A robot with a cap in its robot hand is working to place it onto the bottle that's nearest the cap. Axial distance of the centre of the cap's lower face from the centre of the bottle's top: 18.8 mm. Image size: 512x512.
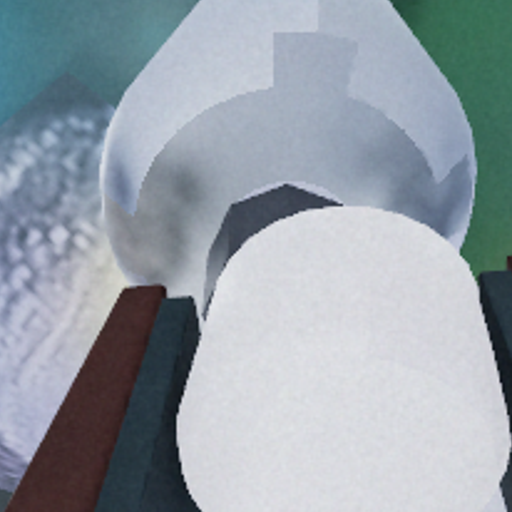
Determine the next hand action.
Tilt the cap's tail end 5° right and 5° closer to the camera, pivoting on its leading end. Move the cap 6.1 mm left and 11.9 mm farther from the camera. Then push it straight on.
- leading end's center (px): (345, 318)
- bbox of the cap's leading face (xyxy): [211, 206, 480, 415]
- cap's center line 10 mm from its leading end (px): (349, 395)
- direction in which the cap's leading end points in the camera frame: [0.02, -0.41, 0.91]
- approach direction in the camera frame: [-0.06, -0.31, 0.95]
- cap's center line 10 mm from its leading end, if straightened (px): (358, 386)
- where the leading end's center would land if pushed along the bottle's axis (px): (327, 228)
